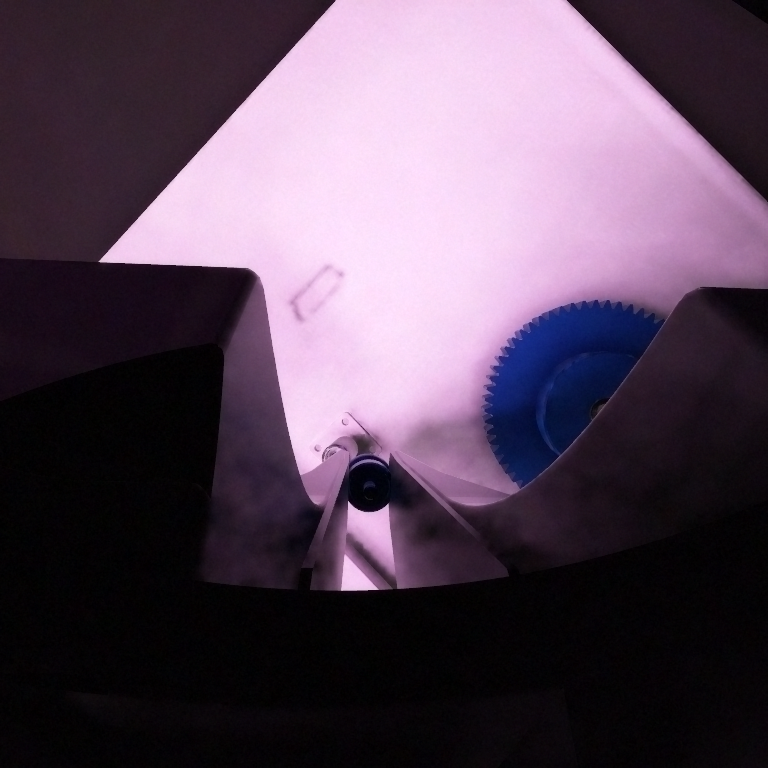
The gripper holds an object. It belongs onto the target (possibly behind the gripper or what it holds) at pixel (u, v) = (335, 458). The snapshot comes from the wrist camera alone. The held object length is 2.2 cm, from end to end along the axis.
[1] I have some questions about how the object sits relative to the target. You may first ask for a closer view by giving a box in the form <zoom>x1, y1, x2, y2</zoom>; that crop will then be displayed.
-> <zoom>270, 400, 430, 560</zoom>
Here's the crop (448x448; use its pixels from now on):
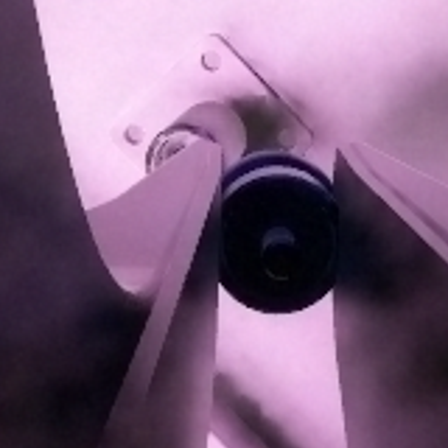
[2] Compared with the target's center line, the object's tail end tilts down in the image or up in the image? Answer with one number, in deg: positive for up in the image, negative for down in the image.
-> 5
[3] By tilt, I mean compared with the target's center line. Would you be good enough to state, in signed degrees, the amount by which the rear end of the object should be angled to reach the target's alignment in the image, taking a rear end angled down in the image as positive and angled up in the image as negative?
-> +5°
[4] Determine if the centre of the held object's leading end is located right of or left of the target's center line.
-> Right
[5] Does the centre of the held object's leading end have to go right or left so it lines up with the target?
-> Left
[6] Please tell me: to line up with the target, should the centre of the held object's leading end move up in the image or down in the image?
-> Up
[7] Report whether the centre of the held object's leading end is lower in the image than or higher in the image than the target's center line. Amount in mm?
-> 4.3 mm lower
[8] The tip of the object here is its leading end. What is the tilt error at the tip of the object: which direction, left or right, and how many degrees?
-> Left, 10°
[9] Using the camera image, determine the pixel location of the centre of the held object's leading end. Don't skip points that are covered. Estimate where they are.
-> (272,218)
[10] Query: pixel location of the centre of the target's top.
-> (183,165)
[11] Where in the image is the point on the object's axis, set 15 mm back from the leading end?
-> (279,245)
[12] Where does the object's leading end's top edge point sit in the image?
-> (272,149)
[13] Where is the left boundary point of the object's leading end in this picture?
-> (204,218)
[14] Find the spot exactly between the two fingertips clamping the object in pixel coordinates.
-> (270,178)
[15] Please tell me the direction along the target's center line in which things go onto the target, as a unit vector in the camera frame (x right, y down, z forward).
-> [0.10, -0.06, 0.99]
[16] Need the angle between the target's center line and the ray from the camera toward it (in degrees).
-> 16
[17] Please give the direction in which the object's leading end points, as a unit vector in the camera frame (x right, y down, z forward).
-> [-0.07, 0.02, 1.00]
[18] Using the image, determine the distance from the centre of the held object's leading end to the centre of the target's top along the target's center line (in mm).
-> 4.2
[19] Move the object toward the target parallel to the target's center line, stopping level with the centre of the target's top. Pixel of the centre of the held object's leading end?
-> (278,208)
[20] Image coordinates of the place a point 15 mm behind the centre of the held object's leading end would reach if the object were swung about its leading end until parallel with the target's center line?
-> (250,259)
